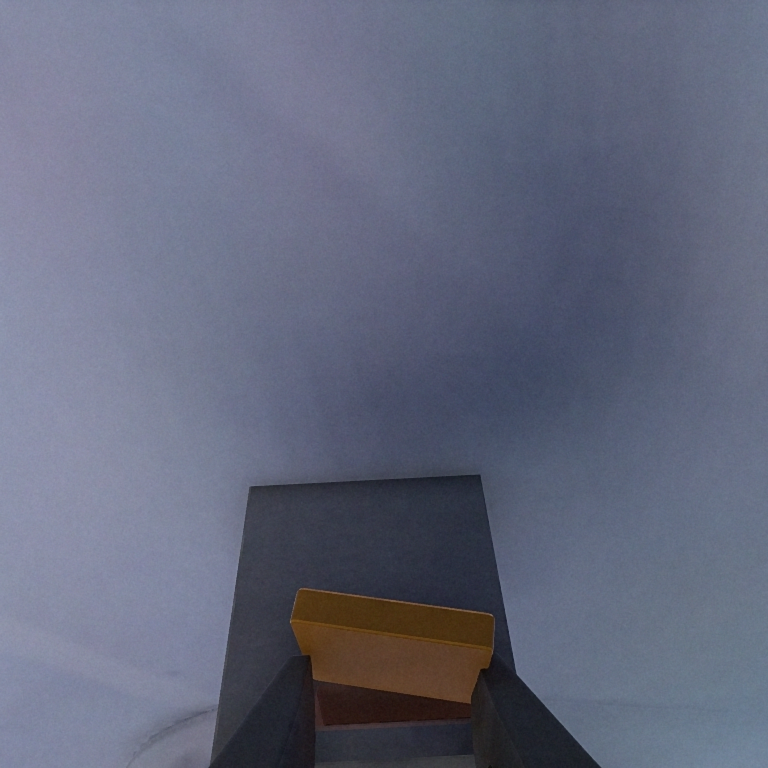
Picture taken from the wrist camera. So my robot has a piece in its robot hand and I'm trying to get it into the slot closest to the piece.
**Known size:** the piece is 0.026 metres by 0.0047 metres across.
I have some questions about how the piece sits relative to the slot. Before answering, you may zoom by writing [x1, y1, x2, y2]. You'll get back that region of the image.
[250, 428, 590, 768]
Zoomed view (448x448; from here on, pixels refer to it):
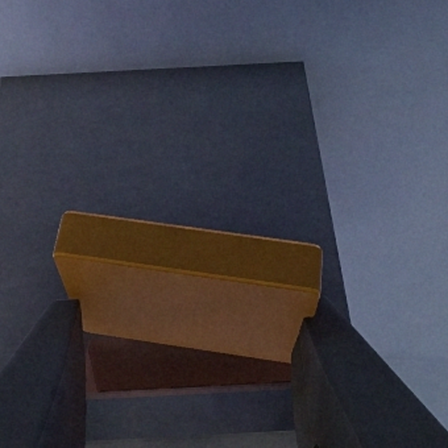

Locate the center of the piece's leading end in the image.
(192, 327)

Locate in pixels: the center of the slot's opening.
(194, 360)

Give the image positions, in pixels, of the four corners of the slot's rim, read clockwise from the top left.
(86, 339), (299, 328), (306, 381), (84, 393)

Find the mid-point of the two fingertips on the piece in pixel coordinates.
(187, 339)

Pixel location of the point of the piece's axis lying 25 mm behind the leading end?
(187, 252)

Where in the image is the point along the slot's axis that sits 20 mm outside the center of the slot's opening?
(189, 281)

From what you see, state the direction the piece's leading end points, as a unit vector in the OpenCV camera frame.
[0.03, 0.62, 0.79]

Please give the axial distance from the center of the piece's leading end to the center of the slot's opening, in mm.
13.6 mm

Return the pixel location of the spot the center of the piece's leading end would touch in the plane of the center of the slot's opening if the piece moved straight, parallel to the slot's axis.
(195, 378)

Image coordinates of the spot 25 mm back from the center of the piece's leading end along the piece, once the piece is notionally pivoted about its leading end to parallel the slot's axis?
(185, 209)

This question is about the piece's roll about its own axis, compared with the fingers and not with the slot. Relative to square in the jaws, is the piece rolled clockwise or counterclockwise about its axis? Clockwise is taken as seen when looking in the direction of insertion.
clockwise

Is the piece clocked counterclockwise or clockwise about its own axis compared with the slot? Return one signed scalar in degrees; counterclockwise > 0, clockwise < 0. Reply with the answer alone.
-11

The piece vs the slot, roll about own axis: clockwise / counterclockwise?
clockwise

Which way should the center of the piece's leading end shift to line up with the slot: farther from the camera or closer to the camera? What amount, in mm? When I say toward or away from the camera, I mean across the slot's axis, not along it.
farther, 2.4 mm

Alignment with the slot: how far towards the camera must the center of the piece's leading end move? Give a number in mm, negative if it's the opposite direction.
-2.4

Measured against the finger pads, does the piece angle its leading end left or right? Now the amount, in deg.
right, 2 deg

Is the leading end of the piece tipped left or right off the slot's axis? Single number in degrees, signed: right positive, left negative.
0

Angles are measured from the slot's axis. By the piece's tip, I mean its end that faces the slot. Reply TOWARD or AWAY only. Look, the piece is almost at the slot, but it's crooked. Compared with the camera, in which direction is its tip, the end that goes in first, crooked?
AWAY

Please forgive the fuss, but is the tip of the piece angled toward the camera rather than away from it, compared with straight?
No
